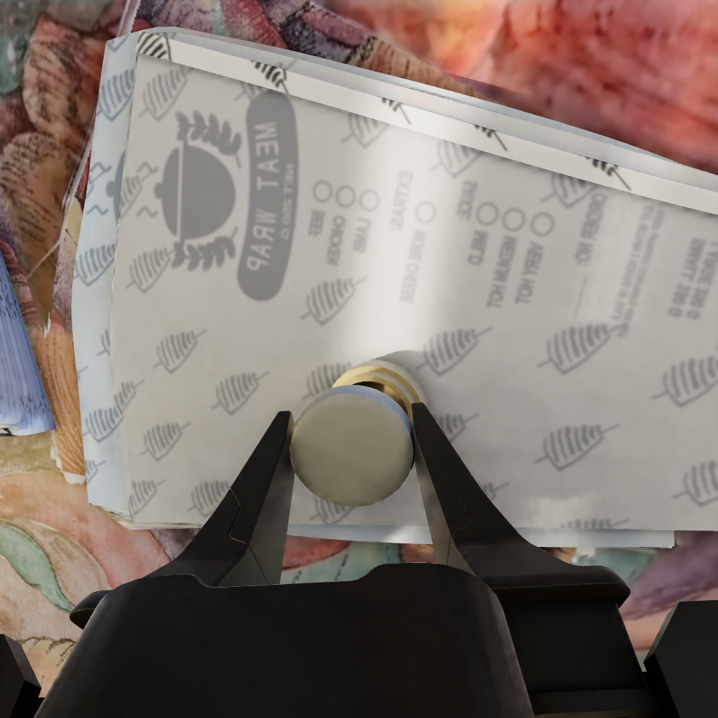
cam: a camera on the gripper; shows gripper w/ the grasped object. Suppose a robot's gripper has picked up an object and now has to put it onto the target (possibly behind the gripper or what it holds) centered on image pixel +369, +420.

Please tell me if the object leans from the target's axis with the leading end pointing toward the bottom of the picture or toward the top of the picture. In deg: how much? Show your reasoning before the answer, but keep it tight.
Leading end at [353, 441]
10 mm back along its center line: [351, 456]
If it were straight, that would be at [344, 452]
The difference has a component of 3.2 px toward the bottom of the picture
At about 3.1 px/mm, that's 3.2 / 3.1 = 1.0 mm
Its tail end leans asin(1.0 / 10) = 6° that way, so its leading end points toward the top of the picture
Answer: 6 deg up
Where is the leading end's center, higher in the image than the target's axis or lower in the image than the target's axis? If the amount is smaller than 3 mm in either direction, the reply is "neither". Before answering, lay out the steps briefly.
Leading end at [353, 441], target at [369, 420]
Gap along the axis ≈ 24.5 mm
Pushed straight on, it lands at [370, 419]
Its miss has a component of 1.1 px toward the top of the picture
Scale that way ≈ 2.59 px/mm
Offset = 1.1 / 2.59 = 0.4 mm
Answer: neither
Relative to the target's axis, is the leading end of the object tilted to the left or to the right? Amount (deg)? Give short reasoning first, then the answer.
Leading end at [353, 441]
10 mm back along its center line: [351, 456]
If it were straight, that would be at [344, 452]
The difference has a component of 6.4 px to the right
At about 3.17 px/mm, that's 6.4 / 3.17 = 2.0 mm
Its tail end leans asin(2.0 / 10) = 12° that way, so its leading end points to the left
Answer: 12 deg left
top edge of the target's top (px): [369, 375]
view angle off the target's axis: 22 deg
